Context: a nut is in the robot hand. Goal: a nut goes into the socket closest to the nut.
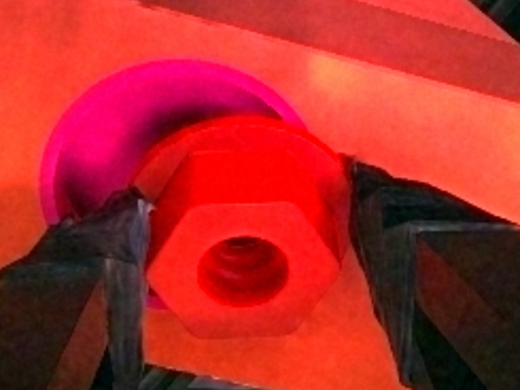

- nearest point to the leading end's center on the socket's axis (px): (180,202)
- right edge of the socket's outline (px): (307,191)
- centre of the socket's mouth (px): (181,190)
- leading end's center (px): (239,211)
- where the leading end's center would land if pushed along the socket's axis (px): (238,199)
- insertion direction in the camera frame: [-0.04, -0.34, 0.94]
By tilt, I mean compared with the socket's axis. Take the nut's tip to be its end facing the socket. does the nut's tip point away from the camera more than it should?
no
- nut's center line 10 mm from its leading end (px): (242,256)
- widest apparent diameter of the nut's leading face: 232 px
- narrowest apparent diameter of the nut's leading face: 184 px
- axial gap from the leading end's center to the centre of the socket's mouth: 3.5 mm
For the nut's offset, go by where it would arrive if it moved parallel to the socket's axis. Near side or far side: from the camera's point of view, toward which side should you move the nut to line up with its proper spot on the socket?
Near side
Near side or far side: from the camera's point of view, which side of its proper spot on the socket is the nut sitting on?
Far side
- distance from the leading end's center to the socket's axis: 8.7 mm
